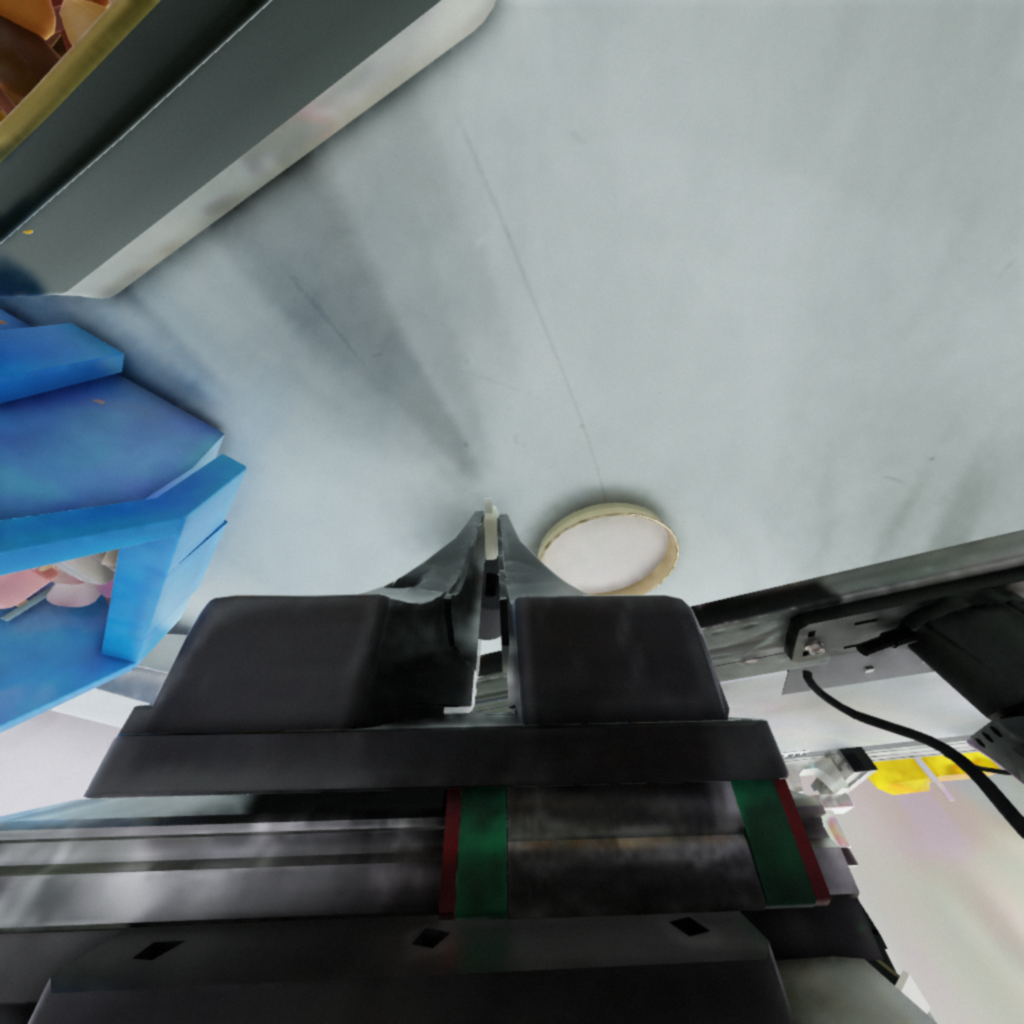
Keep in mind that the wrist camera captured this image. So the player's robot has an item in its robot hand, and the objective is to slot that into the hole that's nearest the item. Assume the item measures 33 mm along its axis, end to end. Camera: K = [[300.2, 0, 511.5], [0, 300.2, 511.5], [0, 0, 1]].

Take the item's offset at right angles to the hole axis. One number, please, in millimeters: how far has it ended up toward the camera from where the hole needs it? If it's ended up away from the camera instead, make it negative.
-1 mm
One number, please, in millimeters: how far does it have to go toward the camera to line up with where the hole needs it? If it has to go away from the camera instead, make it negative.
+1 mm
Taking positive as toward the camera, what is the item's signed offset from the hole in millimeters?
-1 mm
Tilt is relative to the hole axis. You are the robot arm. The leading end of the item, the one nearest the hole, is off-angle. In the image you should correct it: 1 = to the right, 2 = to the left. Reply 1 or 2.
2
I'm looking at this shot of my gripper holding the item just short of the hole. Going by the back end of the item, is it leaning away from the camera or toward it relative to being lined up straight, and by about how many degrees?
Away from the camera, 7.7°
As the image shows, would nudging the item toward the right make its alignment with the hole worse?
No
